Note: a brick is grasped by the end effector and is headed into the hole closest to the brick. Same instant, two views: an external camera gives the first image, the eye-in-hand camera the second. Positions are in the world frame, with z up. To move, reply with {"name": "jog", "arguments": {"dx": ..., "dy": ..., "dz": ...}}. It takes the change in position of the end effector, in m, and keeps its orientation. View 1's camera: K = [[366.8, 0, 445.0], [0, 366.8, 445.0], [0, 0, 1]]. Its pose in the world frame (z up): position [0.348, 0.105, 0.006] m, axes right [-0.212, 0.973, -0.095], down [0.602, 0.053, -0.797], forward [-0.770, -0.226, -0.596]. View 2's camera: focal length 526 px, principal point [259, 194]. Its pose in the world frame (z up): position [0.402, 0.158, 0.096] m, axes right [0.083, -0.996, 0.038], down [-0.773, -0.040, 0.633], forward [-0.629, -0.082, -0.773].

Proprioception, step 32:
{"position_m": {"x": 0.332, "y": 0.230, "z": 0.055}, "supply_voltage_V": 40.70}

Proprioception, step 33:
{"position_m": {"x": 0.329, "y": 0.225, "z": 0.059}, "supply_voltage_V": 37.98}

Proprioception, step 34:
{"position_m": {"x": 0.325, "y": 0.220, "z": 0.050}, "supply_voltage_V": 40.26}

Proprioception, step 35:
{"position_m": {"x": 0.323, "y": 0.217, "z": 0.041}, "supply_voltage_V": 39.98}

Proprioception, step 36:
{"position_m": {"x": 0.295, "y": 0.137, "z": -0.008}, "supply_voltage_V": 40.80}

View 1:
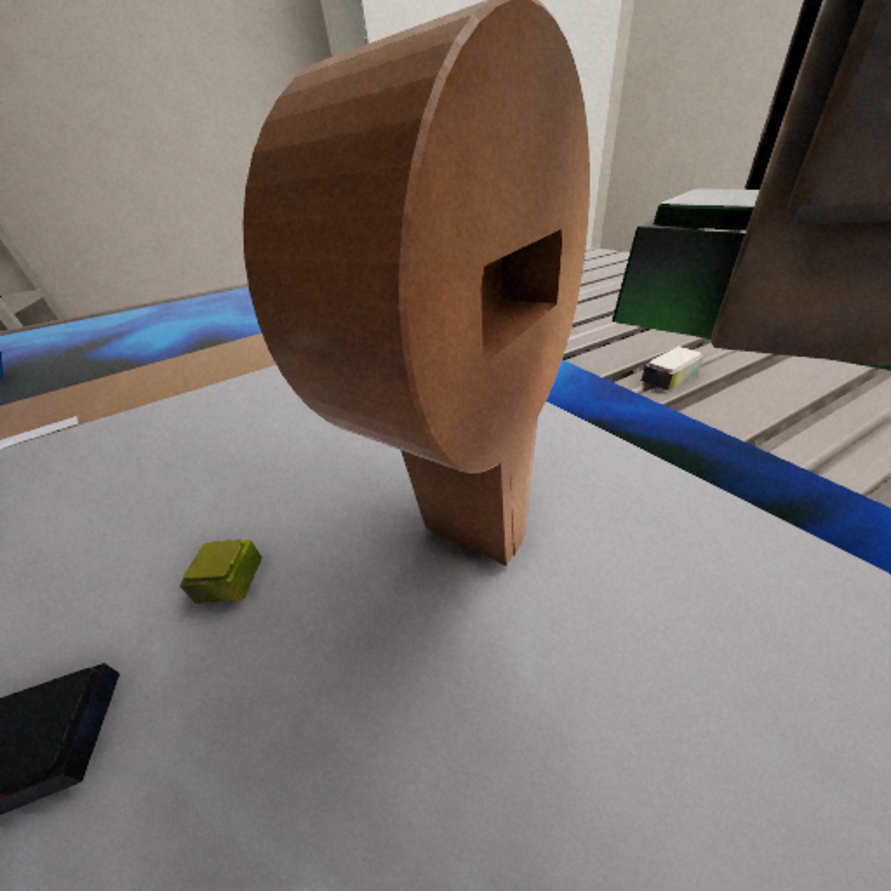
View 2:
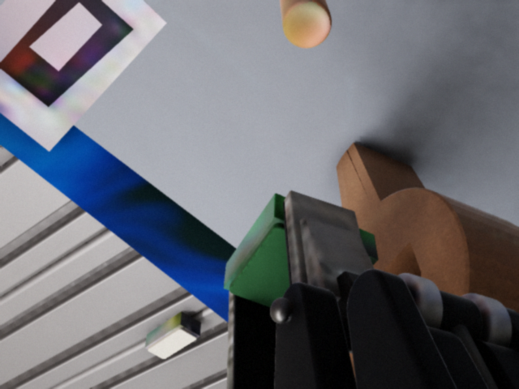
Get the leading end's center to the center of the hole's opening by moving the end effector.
{"name": "jog", "arguments": {"dx": -0.015, "dy": -0.017, "dz": -0.009}}
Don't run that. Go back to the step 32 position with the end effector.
{"name": "jog", "arguments": {"dx": 0.037, "dy": 0.093, "dz": 0.063}}
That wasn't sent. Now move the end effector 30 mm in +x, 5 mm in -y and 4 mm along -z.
{"name": "jog", "arguments": {"dx": 0.030, "dy": -0.005, "dz": -0.004}}
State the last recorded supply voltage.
40.80 V
